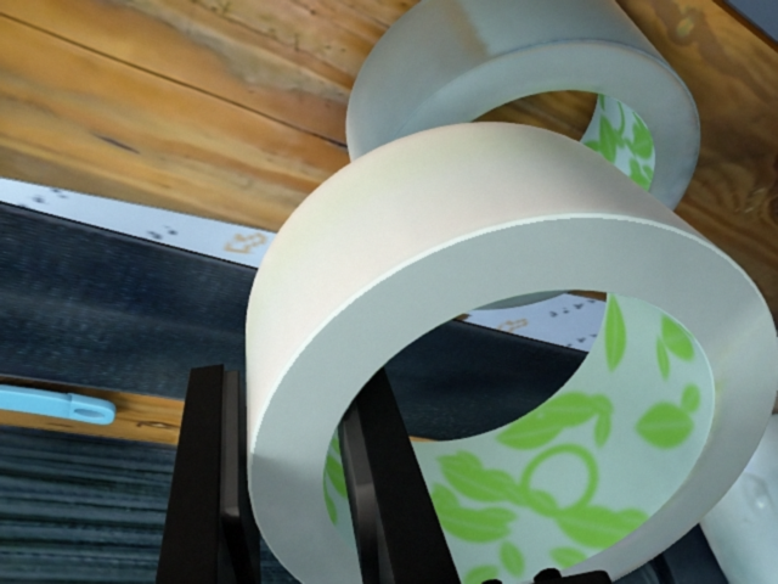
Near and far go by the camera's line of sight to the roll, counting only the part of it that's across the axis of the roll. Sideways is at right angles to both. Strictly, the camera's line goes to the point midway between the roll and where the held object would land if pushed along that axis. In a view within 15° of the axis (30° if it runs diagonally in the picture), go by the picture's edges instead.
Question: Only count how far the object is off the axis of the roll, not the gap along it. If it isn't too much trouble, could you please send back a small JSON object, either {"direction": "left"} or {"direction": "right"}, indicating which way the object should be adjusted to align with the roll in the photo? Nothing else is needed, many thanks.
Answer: {"direction": "right"}
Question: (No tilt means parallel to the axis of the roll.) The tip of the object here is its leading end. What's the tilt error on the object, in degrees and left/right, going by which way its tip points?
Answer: 7° left
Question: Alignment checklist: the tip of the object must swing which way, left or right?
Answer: right
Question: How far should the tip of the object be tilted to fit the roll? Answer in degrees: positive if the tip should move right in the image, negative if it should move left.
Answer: +7°
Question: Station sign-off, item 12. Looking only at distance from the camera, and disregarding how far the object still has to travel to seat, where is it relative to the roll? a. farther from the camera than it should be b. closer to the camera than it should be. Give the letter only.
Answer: b
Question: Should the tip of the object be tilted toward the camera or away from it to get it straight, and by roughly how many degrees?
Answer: Toward the camera, 15°
